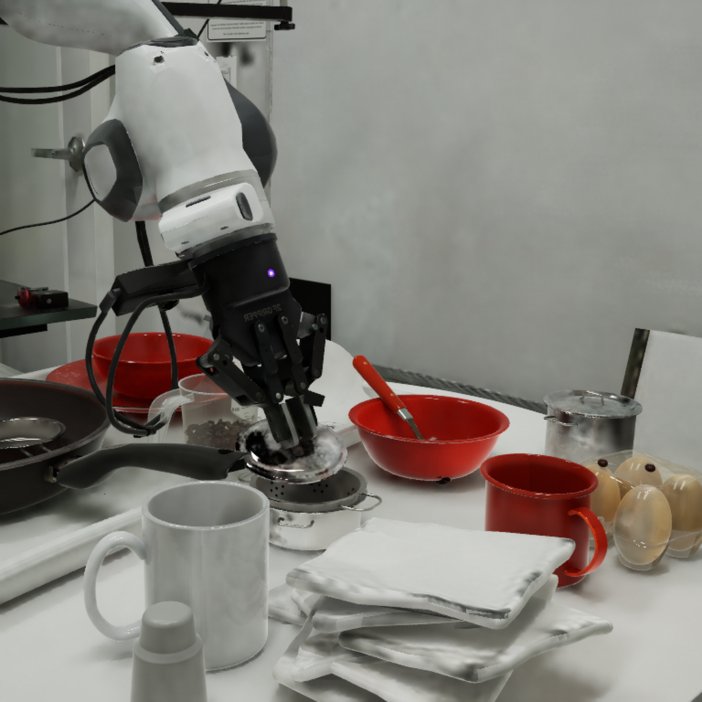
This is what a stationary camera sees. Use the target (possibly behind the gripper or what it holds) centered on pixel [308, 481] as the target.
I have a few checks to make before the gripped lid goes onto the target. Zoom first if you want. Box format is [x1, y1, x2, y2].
[140, 290, 380, 530]
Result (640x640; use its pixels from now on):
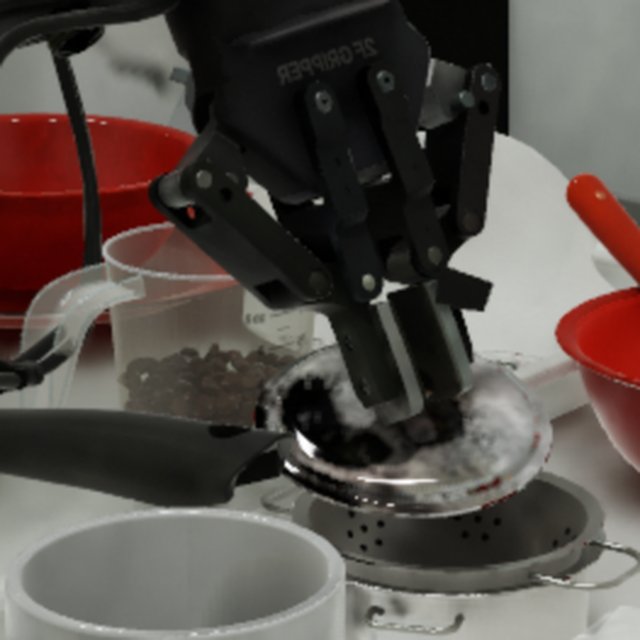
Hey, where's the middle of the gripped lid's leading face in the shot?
x=403, y=425
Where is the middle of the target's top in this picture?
x=448, y=511
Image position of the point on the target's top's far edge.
x=448, y=457
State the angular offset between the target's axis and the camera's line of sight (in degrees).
69.0
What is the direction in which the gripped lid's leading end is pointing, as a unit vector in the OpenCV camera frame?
[-0.11, 0.86, 0.49]
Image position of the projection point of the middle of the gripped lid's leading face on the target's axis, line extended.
x=449, y=445
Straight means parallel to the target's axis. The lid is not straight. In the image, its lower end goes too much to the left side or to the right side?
left
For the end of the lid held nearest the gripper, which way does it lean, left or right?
right
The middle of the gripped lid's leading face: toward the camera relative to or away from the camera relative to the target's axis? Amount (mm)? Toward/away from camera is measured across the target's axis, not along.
18.7 mm away
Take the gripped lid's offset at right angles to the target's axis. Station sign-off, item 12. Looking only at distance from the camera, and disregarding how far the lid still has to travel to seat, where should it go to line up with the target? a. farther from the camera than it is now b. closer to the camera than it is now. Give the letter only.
b
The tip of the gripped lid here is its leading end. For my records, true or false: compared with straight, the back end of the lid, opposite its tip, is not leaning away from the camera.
True
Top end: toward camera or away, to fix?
away
